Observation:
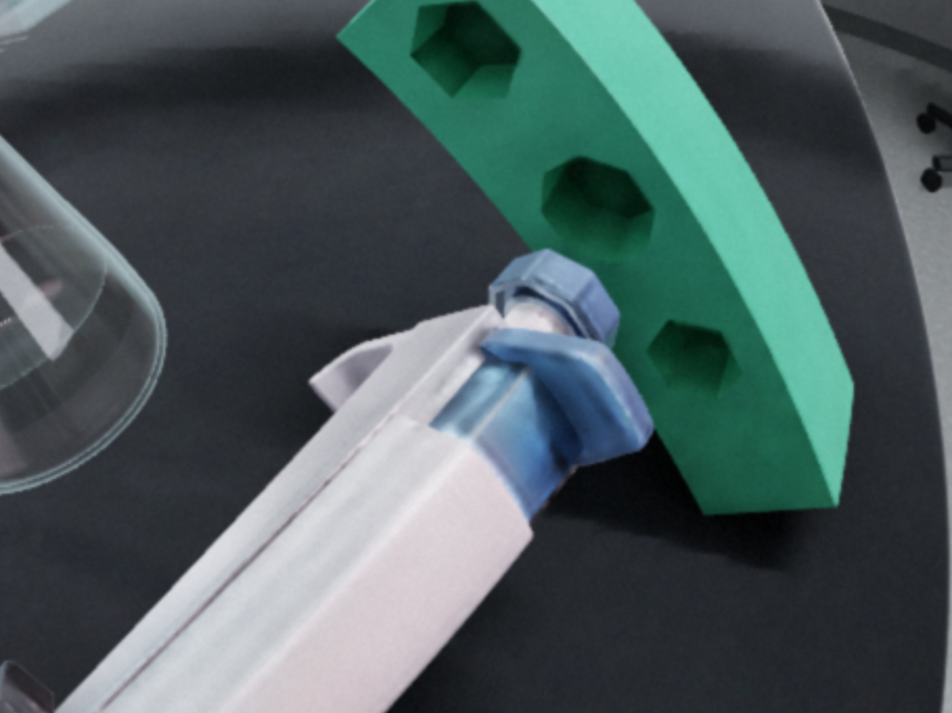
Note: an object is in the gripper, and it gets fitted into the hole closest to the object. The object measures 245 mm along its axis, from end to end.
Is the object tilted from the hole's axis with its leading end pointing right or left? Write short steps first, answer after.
Leading end at (566, 300)
50 mm back along its center line: (346, 563)
If it were straight, that would be at (408, 584)
The difference has a component of 66.0 px left
At about 8.79 px/mm, that's 66.0 / 8.79 = 7.5 mm
Its back end leans asin(7.5 / 50) = 9° that way, so its leading end points right
So: Right
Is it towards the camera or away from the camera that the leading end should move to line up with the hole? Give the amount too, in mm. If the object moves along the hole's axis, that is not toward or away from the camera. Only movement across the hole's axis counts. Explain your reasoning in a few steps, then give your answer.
Leading end at (566, 300), hole at (596, 211)
Gap along the axis ≈ 23.5 mm
Pushed straight in, it lands at (606, 215)
Its miss has a component of 1.4 px towards the camera
Scale that way ≈ 4.78 px/mm
Offset = 1.4 / 4.78 = 0.3 mm
So: Away, 0.3 mm
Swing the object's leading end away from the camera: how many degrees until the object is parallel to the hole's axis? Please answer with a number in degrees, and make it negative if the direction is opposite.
9
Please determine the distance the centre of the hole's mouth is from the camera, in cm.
12.9 cm
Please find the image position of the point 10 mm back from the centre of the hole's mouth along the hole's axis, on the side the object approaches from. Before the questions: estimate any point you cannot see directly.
(580, 244)
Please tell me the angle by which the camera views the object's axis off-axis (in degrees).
52°
